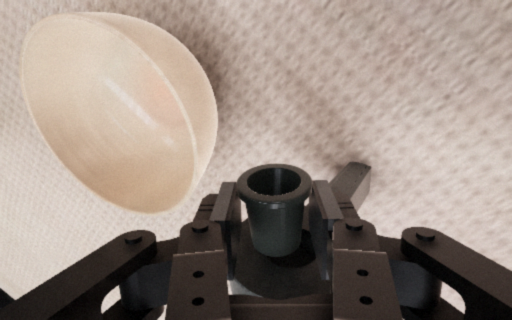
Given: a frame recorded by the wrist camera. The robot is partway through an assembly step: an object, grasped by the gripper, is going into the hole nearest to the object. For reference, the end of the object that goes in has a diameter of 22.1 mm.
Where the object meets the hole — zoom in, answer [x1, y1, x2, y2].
[230, 160, 390, 320]
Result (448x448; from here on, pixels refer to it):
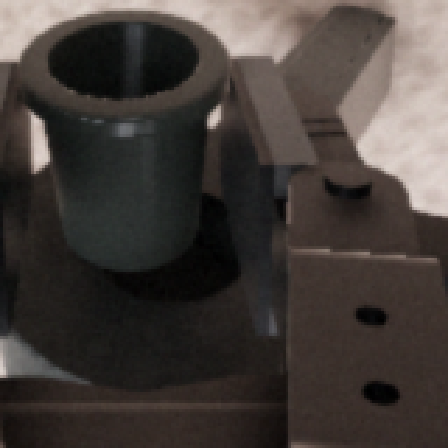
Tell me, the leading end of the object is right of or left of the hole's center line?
Left
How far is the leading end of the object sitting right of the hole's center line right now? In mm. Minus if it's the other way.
-6.4
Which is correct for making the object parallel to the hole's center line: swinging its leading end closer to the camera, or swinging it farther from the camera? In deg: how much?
Farther, 4.7 degrees
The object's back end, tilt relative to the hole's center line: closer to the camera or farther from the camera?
Farther
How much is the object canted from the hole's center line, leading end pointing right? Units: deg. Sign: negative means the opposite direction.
-1.5
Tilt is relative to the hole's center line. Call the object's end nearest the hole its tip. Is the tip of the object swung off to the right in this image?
No.
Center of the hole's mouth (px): (173, 242)
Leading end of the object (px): (130, 230)
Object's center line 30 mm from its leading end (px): (123, 60)
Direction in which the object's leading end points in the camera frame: [0.06, 0.89, 0.46]
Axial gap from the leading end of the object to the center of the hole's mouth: 3.0 mm
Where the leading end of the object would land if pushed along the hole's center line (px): (131, 244)
